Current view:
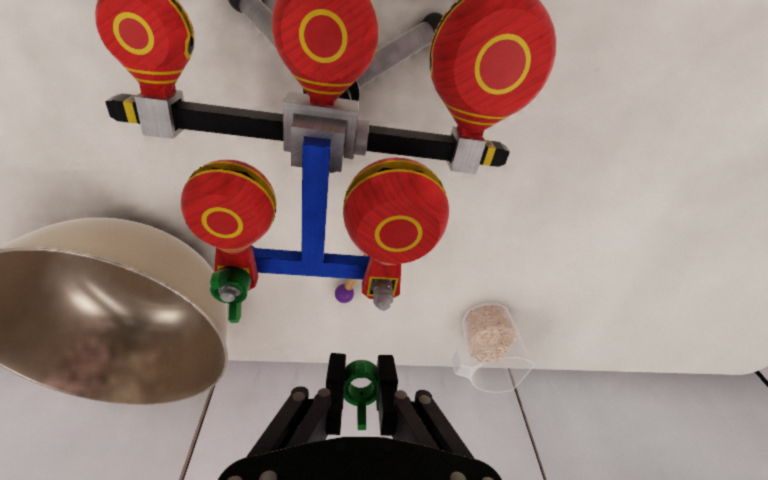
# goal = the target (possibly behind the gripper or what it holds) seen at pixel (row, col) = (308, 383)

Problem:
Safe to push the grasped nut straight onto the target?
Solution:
Not yet. Swing the grasped nut's tail end 3 deg left and 24 deg away from the camera, pivoting on its leading end. Move the grasped nut 11.7 mm right and 12.6 mm towards the camera. Then push it straight on.
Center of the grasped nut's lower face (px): (360, 375)
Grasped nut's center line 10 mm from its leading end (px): (361, 388)
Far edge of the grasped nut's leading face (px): (361, 391)
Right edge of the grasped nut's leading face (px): (379, 374)
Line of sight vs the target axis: 49 deg
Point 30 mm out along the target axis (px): (385, 357)
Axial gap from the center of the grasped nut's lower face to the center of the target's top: 31.5 mm
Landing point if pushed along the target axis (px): (362, 323)
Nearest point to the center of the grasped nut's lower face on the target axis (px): (385, 360)
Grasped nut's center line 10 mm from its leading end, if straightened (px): (360, 395)
